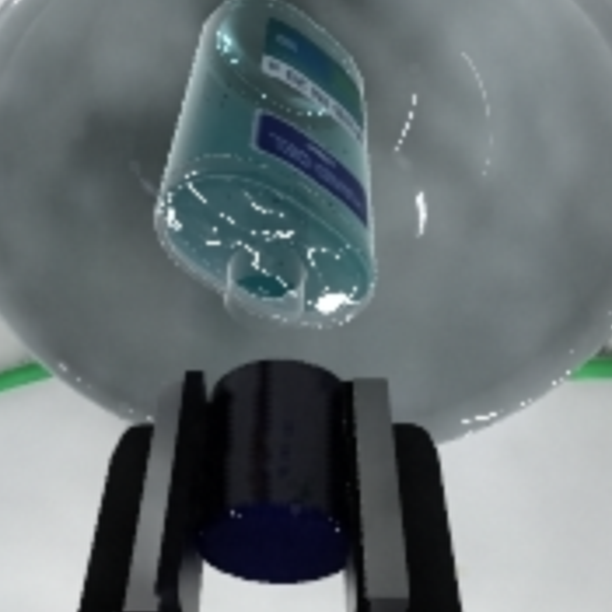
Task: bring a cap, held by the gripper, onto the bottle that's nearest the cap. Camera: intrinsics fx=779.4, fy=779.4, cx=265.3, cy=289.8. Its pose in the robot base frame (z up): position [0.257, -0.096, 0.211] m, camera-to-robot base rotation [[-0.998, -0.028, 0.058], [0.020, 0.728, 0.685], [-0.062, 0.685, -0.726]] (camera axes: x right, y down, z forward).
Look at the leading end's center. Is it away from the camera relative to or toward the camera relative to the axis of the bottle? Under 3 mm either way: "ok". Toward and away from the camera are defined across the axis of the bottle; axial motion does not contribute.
ok
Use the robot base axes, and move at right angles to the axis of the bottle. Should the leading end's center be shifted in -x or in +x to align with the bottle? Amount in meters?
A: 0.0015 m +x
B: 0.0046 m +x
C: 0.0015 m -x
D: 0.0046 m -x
B
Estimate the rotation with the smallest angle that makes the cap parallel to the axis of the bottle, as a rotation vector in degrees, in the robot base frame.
[3, 1, 0]
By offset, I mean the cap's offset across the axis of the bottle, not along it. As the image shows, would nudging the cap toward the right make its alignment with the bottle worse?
Yes
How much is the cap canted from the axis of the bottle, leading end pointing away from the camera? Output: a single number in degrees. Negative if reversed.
-3
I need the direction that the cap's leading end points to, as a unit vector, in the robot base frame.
[0.02, -0.05, -1.00]
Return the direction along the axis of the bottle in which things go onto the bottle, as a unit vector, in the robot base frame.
[0.00, 0.00, -1.00]
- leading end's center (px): (281, 401)
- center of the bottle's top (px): (265, 271)
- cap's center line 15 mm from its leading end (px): (278, 480)
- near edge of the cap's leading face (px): (285, 357)
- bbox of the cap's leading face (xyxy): [210, 357, 351, 440]
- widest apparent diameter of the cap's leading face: 141 px
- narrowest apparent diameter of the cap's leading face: 83 px
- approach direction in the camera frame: [0.06, -0.69, 0.73]
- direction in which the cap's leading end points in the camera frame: [0.04, -0.72, 0.69]
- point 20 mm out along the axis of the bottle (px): (259, 345)
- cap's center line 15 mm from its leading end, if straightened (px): (276, 478)
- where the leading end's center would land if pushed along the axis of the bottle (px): (288, 274)
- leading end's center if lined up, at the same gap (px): (254, 399)
